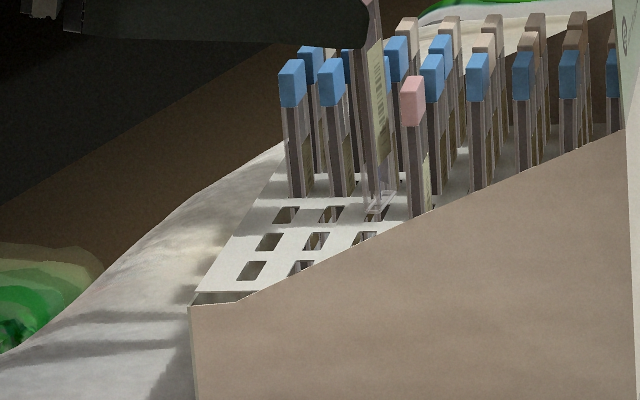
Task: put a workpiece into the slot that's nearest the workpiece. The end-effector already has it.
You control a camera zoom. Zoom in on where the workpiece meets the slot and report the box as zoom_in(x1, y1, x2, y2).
zoom_in(230, 30, 490, 290)
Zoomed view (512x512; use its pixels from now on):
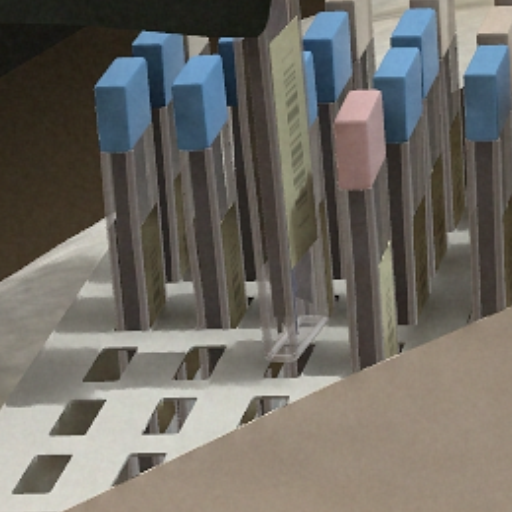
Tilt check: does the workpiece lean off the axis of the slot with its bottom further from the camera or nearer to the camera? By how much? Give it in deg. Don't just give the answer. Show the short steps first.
If it were straight, the workpiece would be seen about 73° from end-on
It's seen about 70° from end-on
Its top leans 73 - 70 = 3° nearer to the camera, so its bottom points further from the camera
Answer: Further, 3°
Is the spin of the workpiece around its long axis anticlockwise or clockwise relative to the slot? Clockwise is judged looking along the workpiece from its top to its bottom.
Clockwise
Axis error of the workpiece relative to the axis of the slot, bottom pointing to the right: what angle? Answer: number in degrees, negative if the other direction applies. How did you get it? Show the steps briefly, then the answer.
Bottom at (298, 341)
30 mm back along its center line: (280, 156)
If it were straight, that would be at (284, 152)
The difference has a component of 4.5 px to the left
At about 6.62 px/mm, that's 4.5 / 6.62 = 0.7 mm
Its top leans asin(0.7 / 30) = 1° that way, so its bottom points to the right
Answer: +1
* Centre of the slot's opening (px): (289, 361)
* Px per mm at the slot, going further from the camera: 1.9
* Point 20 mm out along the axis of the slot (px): (280, 236)
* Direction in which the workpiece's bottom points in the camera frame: [0.10, 0.94, 0.34]
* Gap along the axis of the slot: 3.6 mm
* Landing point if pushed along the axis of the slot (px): (299, 363)
